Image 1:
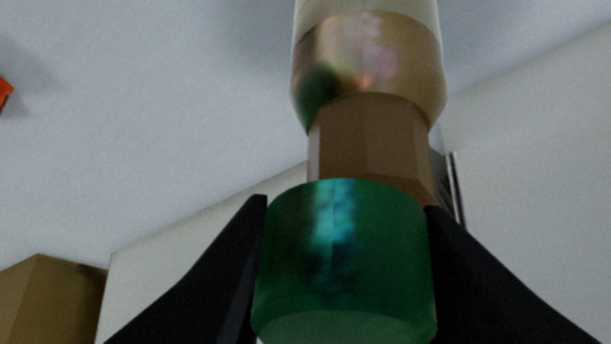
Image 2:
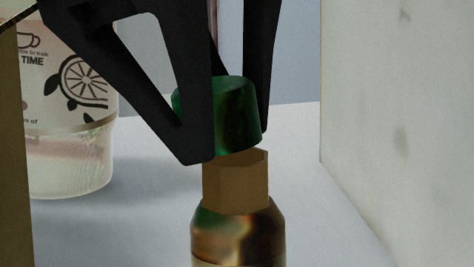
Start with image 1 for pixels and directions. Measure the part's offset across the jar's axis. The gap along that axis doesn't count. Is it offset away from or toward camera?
Toward
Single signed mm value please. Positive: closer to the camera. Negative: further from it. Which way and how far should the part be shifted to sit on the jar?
-3.0
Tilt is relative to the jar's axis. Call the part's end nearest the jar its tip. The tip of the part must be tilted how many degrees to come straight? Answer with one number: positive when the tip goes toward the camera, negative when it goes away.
+6.9°
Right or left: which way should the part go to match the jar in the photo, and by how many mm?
Right, 5.2 mm
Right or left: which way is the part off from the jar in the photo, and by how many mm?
Left, 5.2 mm
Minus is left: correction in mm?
5.2 mm
